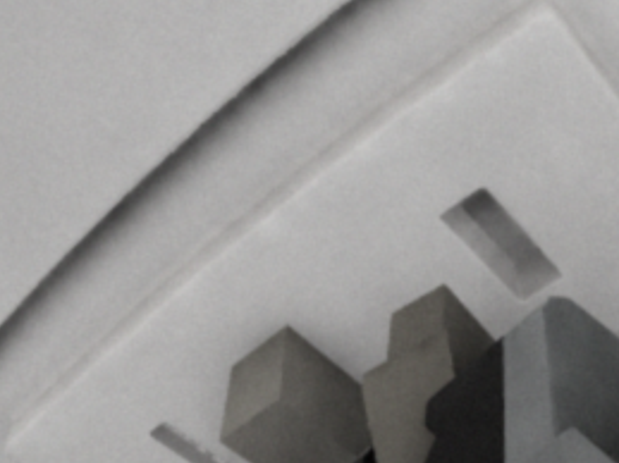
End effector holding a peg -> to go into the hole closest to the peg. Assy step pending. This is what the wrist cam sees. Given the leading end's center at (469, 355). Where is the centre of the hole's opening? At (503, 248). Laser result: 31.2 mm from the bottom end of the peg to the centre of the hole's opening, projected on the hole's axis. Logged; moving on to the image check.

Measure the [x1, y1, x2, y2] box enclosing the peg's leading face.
[390, 283, 541, 418]
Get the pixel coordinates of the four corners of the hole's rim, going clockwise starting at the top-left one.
(438, 217), (483, 186), (564, 277), (521, 303)
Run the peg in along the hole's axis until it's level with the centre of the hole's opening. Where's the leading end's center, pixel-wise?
(452, 202)
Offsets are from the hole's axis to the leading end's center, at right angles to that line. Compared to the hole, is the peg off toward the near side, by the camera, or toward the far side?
Toward the near side, 9 mm.
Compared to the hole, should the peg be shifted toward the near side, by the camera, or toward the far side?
Toward the far side, 9 mm.
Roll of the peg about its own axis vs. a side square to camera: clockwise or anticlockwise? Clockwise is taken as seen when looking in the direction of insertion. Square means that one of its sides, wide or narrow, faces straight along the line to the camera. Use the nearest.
anticlockwise
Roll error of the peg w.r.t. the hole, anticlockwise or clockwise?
clockwise
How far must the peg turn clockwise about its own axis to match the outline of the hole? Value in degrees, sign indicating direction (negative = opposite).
-3
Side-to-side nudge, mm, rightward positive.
6 mm
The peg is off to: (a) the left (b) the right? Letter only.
a
